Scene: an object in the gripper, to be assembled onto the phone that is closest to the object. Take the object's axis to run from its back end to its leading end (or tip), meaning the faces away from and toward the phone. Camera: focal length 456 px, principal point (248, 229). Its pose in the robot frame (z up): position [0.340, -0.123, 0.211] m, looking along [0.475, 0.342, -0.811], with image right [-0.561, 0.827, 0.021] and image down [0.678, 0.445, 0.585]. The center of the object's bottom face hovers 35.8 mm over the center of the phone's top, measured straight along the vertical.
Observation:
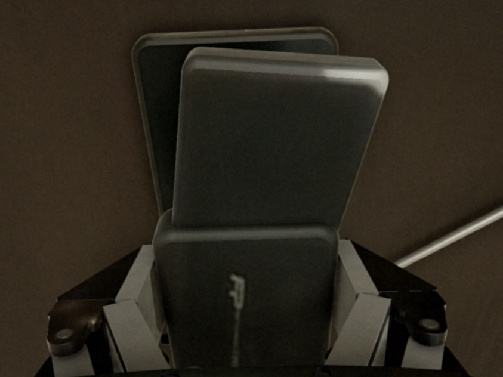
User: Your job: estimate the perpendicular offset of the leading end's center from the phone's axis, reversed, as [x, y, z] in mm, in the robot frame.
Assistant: [12.0, 4.7, 0.0]
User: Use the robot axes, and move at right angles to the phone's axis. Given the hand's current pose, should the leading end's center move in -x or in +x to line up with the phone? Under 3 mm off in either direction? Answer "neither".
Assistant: +x
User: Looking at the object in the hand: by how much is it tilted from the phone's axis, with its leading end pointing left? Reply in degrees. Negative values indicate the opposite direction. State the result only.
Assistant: -1
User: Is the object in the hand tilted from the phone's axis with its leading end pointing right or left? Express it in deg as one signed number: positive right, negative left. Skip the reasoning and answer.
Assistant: 1
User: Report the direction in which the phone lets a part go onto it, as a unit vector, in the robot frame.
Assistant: [0.00, 0.00, -1.00]
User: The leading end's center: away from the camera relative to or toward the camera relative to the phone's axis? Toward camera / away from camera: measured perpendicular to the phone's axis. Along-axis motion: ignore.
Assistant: Toward
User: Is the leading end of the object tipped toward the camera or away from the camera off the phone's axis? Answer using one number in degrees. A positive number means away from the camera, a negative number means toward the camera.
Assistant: 3
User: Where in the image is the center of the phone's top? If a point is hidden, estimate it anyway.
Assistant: (242, 218)
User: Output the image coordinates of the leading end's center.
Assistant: (252, 246)
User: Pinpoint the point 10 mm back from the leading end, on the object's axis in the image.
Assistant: (252, 263)
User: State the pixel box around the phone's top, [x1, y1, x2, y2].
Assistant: [127, 30, 340, 337]
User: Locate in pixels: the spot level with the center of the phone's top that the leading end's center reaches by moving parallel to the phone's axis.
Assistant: (249, 193)
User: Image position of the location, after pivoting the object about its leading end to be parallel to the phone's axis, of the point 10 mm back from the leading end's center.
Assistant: (252, 265)
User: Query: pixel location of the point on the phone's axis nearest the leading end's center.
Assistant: (244, 273)
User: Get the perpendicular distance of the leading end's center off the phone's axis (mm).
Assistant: 12.9 mm
